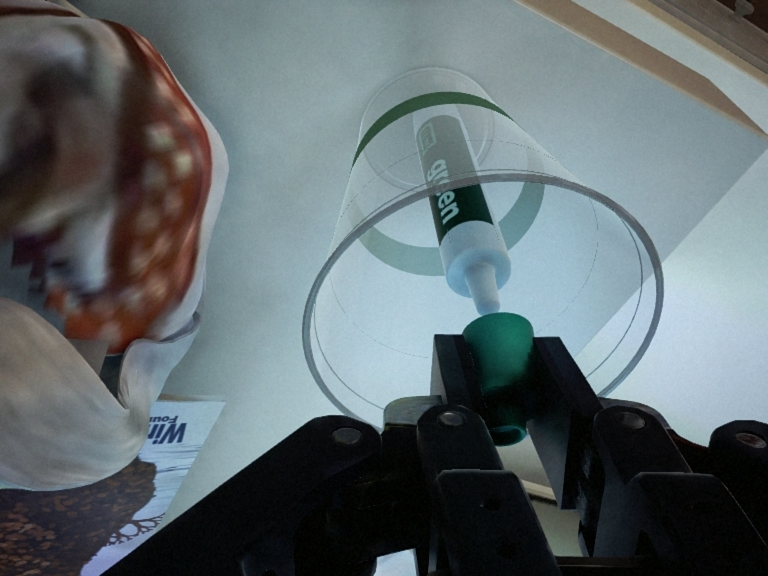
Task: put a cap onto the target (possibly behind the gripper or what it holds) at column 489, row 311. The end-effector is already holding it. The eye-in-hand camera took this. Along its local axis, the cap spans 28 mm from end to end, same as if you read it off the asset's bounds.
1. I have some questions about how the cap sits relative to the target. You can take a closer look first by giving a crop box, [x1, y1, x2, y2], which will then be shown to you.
[350, 270, 570, 490]
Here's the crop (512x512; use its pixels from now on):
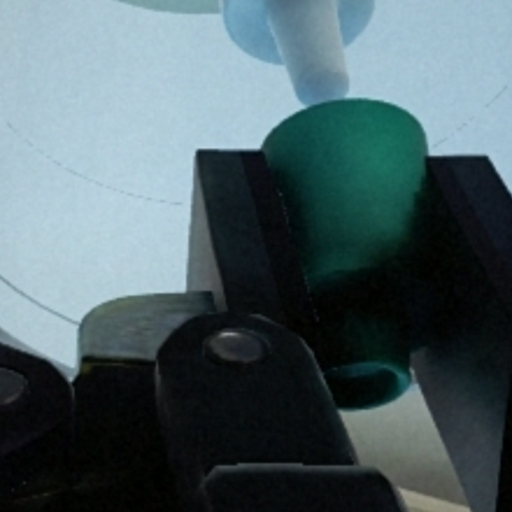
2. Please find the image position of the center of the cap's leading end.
(340, 145)
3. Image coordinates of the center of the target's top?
(325, 97)
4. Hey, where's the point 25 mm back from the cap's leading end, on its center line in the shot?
(354, 363)
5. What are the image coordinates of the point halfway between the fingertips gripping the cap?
(333, 241)
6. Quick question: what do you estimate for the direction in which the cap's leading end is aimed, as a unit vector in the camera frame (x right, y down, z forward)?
[0.04, -0.77, 0.63]
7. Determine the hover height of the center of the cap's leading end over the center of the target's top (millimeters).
9 mm
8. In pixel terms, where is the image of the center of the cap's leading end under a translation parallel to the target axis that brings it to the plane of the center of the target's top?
(322, 87)
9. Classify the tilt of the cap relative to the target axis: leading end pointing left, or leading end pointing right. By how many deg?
right, 10°
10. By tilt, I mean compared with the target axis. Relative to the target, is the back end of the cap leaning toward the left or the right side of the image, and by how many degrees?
Toward the left side, 10 degrees
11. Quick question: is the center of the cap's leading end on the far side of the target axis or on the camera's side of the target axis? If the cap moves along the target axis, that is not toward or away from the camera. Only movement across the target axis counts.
camera's side
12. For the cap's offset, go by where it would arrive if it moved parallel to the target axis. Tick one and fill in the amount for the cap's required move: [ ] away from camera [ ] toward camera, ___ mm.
Away from camera, 2 mm
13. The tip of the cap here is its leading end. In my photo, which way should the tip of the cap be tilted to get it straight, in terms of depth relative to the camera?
Away from the camera
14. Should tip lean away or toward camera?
away
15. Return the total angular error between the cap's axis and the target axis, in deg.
14°
